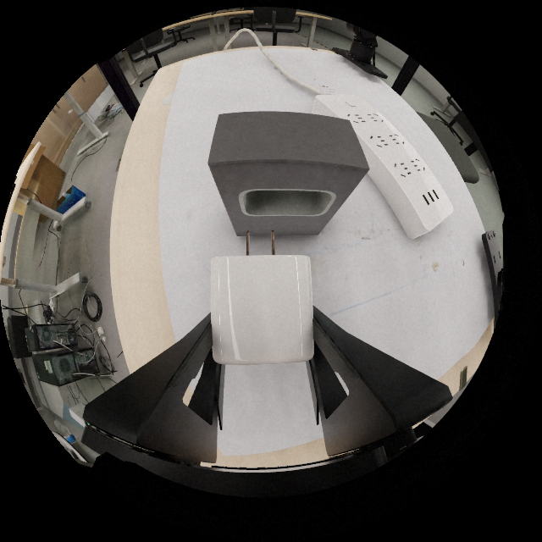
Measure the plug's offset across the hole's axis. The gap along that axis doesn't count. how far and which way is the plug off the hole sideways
15.5 mm left

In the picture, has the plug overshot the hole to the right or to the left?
It has overshot to the left.

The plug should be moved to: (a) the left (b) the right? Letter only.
b

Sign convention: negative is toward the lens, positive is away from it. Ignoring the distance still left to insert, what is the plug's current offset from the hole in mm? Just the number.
-3.6

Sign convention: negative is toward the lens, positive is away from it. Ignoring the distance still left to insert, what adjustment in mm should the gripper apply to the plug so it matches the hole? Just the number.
3.6

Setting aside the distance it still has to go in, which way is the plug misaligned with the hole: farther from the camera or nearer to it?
Nearer
